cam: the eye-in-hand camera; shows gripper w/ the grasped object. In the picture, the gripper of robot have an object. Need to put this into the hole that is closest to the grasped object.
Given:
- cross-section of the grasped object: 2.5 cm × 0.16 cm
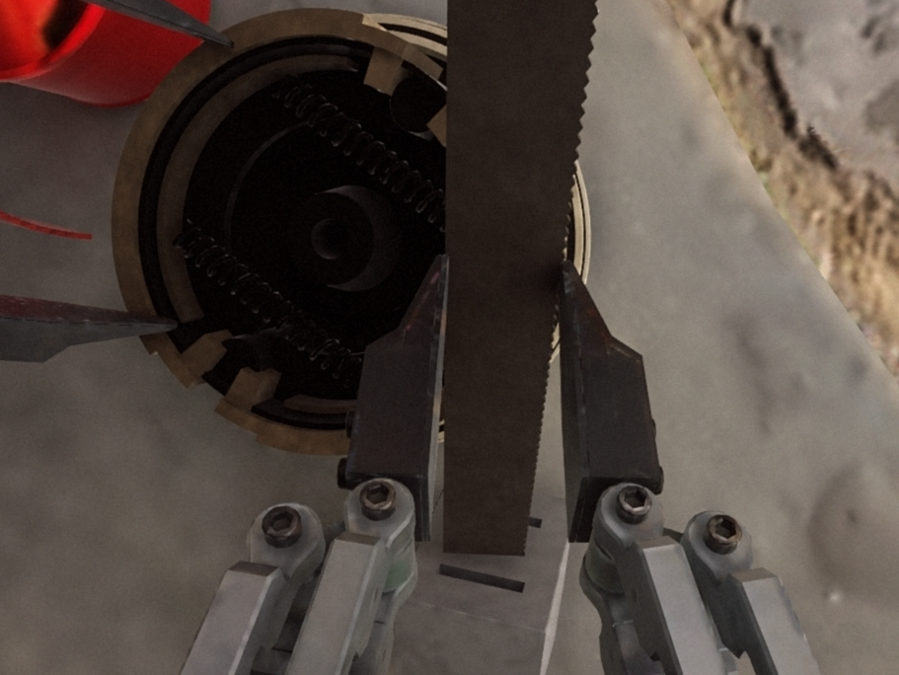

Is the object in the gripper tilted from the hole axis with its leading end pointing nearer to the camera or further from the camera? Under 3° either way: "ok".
further
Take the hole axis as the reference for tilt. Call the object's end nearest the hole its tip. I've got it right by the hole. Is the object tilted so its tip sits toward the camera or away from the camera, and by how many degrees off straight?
Tip away from the camera, 10.5°
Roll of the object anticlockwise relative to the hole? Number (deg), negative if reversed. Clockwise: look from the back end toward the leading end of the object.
12.6
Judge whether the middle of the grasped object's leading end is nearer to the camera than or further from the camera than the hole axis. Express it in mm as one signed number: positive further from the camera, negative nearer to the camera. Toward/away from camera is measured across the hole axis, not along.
3
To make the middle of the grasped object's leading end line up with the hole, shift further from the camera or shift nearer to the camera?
nearer
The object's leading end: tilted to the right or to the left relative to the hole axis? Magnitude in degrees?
0.0°
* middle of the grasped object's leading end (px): (484,552)
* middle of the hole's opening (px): (480,578)
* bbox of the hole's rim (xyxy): [435, 563, 525, 593]
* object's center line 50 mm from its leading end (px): (491,450)
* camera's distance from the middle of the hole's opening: 25.8 cm
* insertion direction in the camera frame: [-0.09, 0.84, 0.53]
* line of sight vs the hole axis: 40.2°
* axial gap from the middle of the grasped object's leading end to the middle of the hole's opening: 8 mm
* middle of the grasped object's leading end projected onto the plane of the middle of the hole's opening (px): (482,569)
